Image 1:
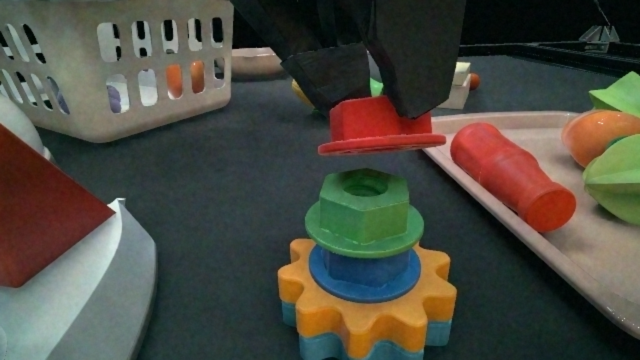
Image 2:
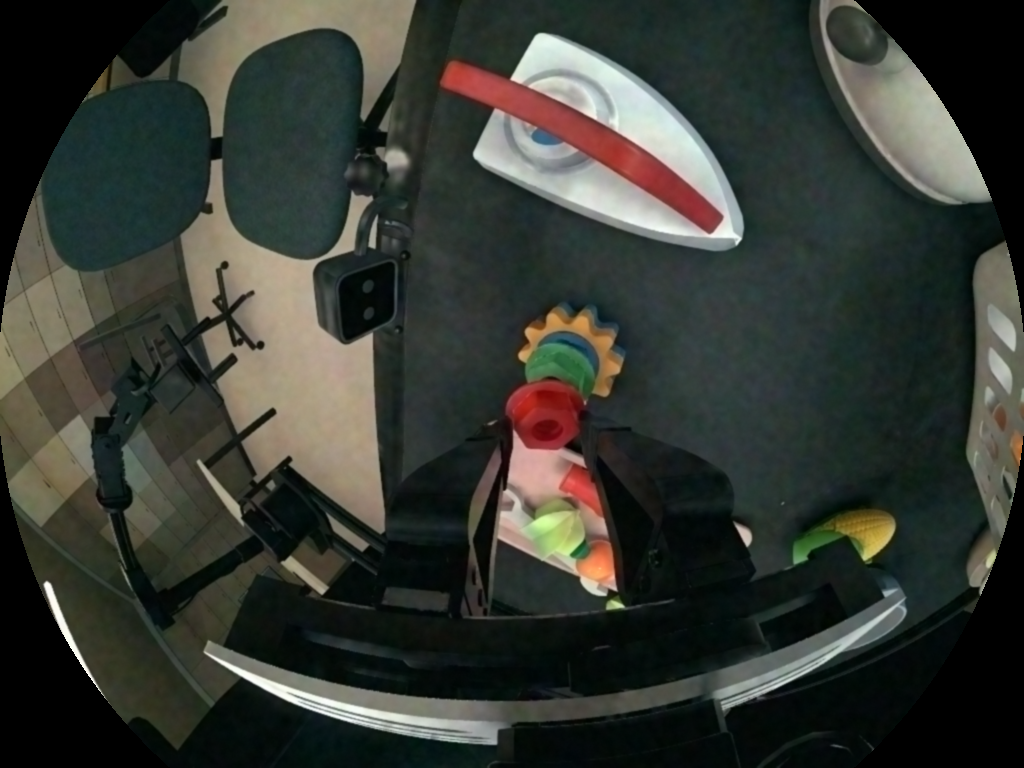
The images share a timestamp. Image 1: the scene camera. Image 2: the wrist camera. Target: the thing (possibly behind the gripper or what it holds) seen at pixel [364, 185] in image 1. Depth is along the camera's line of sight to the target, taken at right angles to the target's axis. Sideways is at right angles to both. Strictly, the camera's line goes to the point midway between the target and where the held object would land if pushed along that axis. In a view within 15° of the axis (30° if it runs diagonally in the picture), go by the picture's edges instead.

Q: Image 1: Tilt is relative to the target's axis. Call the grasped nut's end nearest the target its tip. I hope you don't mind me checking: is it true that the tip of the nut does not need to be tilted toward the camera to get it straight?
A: Yes

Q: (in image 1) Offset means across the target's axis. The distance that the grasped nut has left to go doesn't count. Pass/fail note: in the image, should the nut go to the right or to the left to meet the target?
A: To the left

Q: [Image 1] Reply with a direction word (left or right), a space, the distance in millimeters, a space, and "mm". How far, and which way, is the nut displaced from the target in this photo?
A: right 4 mm

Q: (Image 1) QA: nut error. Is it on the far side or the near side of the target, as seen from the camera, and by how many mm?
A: Far side, 3 mm

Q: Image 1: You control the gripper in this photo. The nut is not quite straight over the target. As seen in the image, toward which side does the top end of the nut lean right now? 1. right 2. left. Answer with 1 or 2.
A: 2

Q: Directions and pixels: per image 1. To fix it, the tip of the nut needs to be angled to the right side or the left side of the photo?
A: It needs to be angled to the left side.

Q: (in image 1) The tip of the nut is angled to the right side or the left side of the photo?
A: It is angled to the right side.
